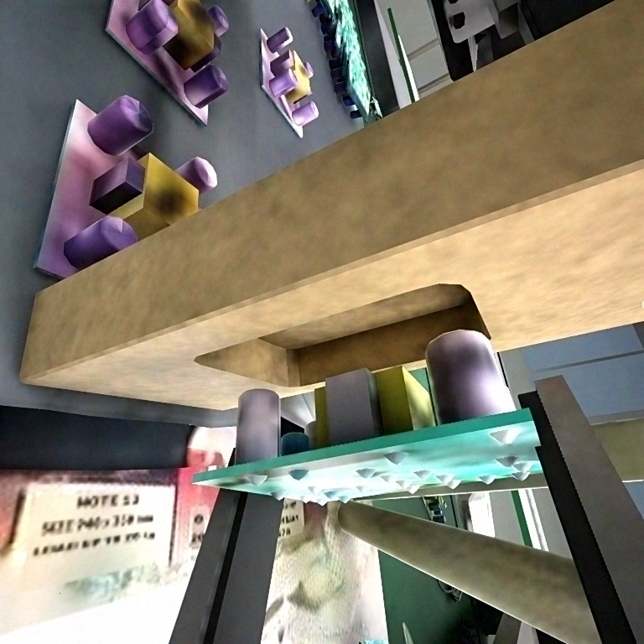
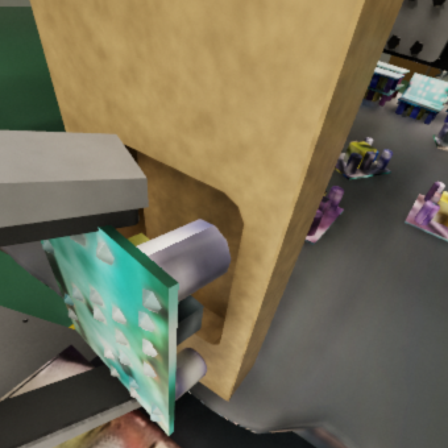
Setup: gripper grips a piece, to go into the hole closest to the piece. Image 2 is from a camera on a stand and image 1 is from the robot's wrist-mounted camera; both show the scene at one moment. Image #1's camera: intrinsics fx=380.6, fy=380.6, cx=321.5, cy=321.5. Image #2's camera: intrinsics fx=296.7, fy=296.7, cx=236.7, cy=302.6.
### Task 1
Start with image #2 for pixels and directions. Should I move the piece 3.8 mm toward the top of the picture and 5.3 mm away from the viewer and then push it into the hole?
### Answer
Not yet. Swing the piece's rear end 9.4° toward the bottom of the picture and 3.3° toward the viewer, pivoting on its leading end. Then make that move, and guide it straight in.
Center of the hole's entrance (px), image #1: (348, 351)
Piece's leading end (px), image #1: (375, 391)
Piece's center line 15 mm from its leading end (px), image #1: (386, 468)
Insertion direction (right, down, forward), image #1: [-0.10, -0.92, 0.37]
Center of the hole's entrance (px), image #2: (168, 260)
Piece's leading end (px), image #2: (166, 282)
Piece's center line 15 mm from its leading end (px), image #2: (108, 314)
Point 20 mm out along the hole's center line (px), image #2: (107, 307)
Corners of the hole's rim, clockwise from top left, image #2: (94, 128), (248, 204), (218, 349), (127, 289)
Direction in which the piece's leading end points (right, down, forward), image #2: [0.66, -0.48, 0.58]
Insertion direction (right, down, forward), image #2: [0.54, -0.60, 0.59]
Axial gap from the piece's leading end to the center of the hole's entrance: 7.6 mm
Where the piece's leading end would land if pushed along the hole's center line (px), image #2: (187, 265)
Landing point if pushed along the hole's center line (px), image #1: (370, 355)
